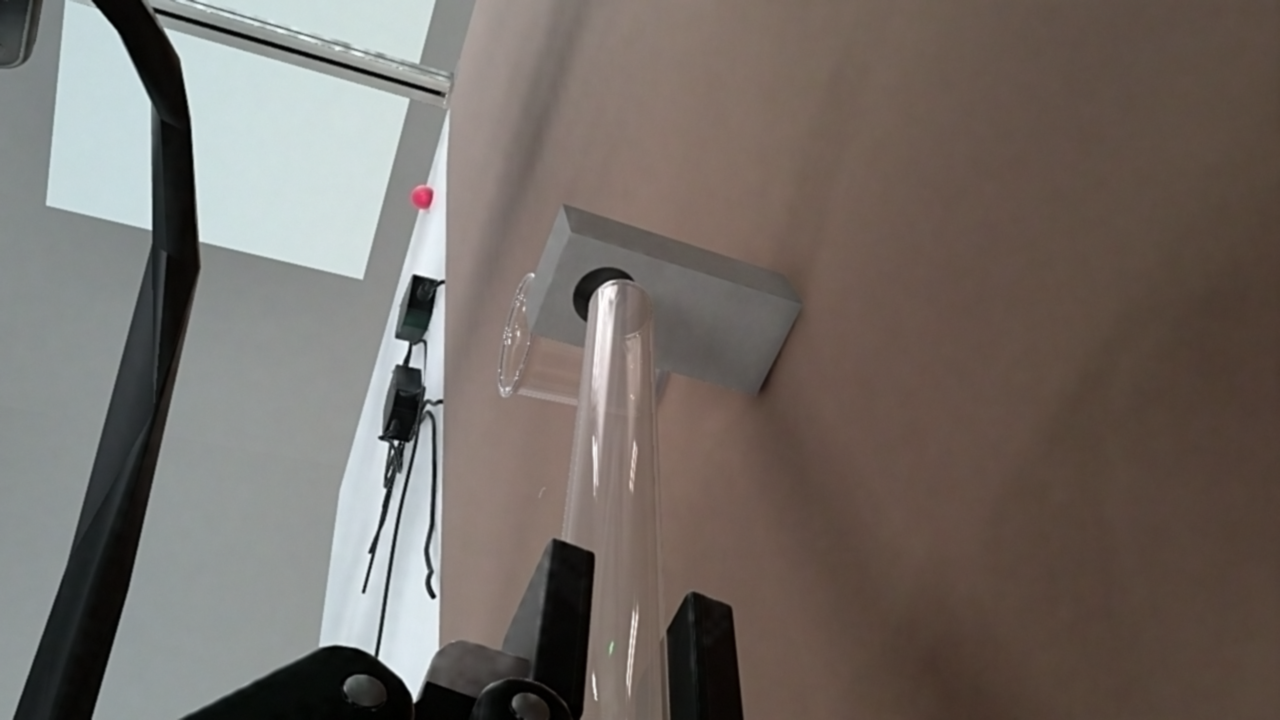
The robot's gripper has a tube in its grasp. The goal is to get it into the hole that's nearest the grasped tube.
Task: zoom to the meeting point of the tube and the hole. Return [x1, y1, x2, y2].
[440, 160, 740, 460]
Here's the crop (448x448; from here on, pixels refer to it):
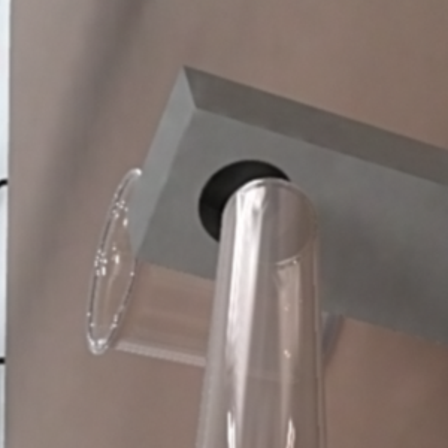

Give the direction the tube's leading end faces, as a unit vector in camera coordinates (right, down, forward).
[0.00, -0.39, 0.92]

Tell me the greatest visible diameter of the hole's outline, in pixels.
100 px

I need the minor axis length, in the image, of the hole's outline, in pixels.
88 px

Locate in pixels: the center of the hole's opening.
(247, 205)

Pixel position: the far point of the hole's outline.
(261, 246)

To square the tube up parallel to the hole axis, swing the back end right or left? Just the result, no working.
right

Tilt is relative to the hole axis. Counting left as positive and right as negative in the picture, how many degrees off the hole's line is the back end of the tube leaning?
7°

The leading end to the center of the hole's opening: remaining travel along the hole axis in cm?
0.9 cm

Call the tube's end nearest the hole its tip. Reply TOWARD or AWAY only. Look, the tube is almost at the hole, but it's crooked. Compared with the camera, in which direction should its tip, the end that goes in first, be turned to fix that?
TOWARD

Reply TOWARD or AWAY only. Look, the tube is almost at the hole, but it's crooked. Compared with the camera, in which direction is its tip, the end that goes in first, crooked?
AWAY

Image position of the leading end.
(270, 223)
